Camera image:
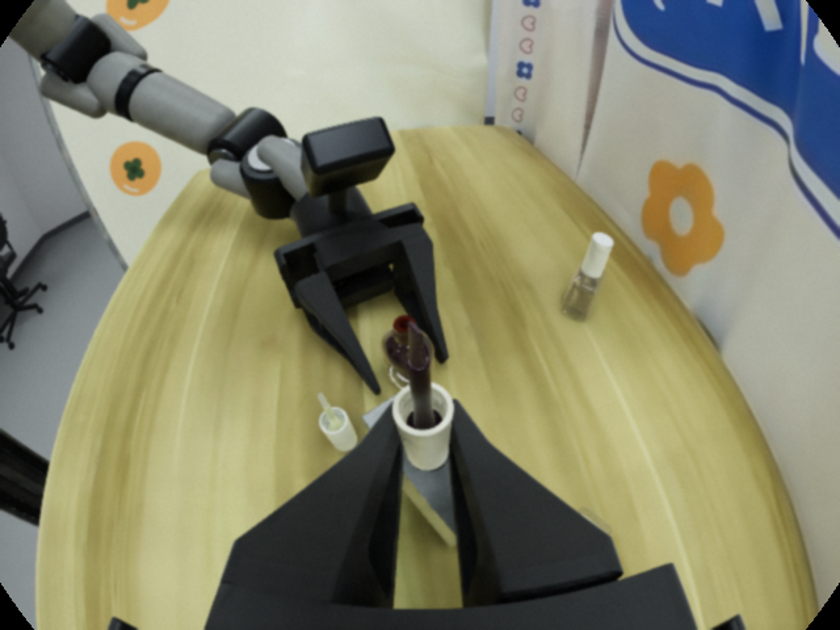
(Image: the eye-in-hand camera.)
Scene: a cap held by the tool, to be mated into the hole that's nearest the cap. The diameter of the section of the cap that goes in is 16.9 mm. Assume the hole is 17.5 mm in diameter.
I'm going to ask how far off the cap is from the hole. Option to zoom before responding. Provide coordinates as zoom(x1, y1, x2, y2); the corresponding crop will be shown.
zoom(380, 370, 550, 540)
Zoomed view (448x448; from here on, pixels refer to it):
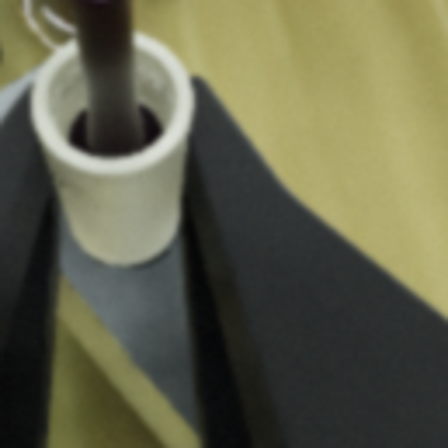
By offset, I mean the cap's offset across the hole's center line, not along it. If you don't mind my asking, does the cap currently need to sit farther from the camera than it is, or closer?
farther
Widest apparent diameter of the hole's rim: 116 px
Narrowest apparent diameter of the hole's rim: 106 px
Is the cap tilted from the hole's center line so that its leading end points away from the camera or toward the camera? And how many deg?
Away, 1.5°
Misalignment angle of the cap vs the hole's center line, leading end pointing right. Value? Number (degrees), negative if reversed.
+1.1
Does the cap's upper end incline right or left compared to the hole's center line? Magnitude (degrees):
Left, 1.1°
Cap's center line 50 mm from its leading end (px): (107, 58)
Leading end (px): (124, 214)
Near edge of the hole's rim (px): (129, 269)
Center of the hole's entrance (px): (127, 215)
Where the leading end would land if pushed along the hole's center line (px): (124, 226)
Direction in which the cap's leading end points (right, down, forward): [0.05, 0.64, 0.76]
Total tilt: 1.9°
